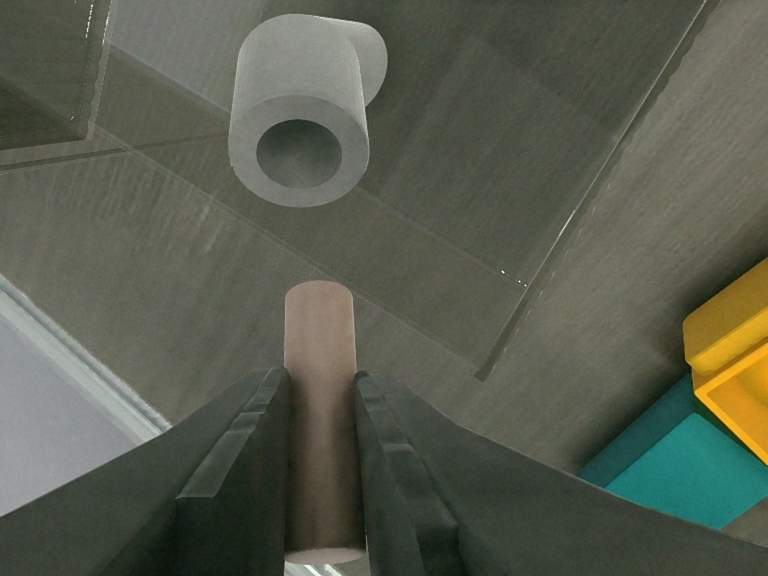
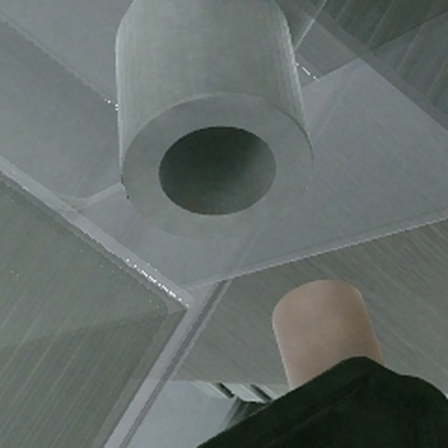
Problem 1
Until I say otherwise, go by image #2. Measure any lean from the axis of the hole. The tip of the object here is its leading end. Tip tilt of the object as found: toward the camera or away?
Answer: As found, the tip is tilted 3° toward the camera.
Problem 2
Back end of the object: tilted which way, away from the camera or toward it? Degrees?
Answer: Away from the camera, 3°
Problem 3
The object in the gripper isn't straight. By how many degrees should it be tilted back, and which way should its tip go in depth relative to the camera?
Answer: 3°, tip away from the camera
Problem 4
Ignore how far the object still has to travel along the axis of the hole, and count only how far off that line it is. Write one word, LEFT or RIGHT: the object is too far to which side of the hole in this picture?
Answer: RIGHT
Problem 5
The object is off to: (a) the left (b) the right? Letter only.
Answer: b
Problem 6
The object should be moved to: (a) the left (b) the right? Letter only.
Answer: a
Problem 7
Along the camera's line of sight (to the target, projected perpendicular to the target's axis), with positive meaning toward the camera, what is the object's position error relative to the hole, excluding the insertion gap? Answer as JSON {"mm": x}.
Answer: {"mm": -1.4}
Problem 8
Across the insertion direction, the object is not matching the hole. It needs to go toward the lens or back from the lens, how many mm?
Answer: Toward the lens, 1.4 mm.
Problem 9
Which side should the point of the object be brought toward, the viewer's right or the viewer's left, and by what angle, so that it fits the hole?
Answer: The viewer's right, 6°
